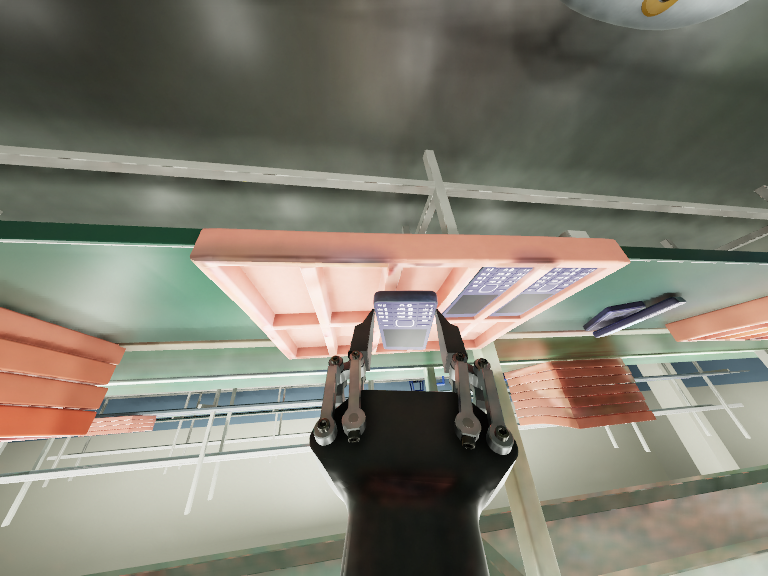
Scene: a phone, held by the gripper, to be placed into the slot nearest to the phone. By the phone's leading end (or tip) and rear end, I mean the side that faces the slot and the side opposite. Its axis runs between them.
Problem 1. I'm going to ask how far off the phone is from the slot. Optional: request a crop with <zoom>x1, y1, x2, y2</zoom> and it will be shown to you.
<zoom>330, 160, 550, 380</zoom>
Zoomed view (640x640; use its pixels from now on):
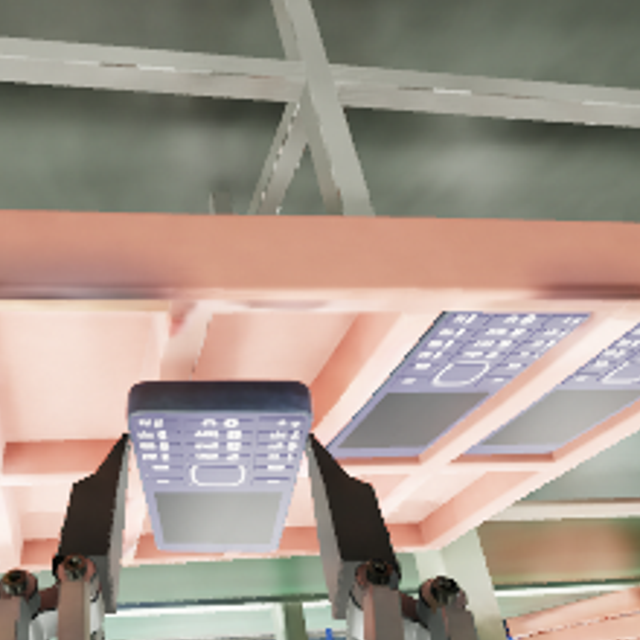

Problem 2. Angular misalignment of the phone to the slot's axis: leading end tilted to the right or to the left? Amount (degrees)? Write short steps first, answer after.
Leading end at (217, 465)
10 mm back along its center line: (217, 490)
If it were straight, that would be at (220, 490)
The difference has a component of 2.5 px to the left
At about 2.68 px/mm, that's 2.5 / 2.68 = 0.9 mm
Its rear end leans asin(0.9 / 10) = 5° that way, so its leading end points to the right
Answer: right, 5 degrees

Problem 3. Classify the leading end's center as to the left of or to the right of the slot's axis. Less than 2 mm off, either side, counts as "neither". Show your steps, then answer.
Leading end at (217, 465), slot at (255, 409)
Gap along the axis ≈ 23.2 mm
Pushed straight in, it lands at (210, 410)
Its miss has a component of 44.4 px to the left
Scale that way ≈ 2.51 px/mm
Offset = 44.4 / 2.51 = 17.7 mm
Answer: left

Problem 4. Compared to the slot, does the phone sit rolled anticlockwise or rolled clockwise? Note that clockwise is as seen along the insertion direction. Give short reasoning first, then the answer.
Across its leading end, its midline runs from (150, 465) to (284, 465)
Matched to the slot, that would run from (150, 460) to (282, 471)
So it's rolled about 11° anticlockwise
Answer: anticlockwise

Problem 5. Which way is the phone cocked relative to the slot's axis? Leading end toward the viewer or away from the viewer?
away

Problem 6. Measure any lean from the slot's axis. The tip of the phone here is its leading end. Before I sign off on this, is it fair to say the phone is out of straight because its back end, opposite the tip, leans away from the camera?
No

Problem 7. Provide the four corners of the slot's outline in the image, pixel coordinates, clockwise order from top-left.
(210, 310), (408, 312), (282, 469), (155, 473)

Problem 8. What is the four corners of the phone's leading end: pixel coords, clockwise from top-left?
(133, 376), (304, 374), (271, 523), (161, 522)

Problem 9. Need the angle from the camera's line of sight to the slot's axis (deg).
65 degrees

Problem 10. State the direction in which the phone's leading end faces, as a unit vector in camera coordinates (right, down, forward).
[0.03, -0.85, 0.53]
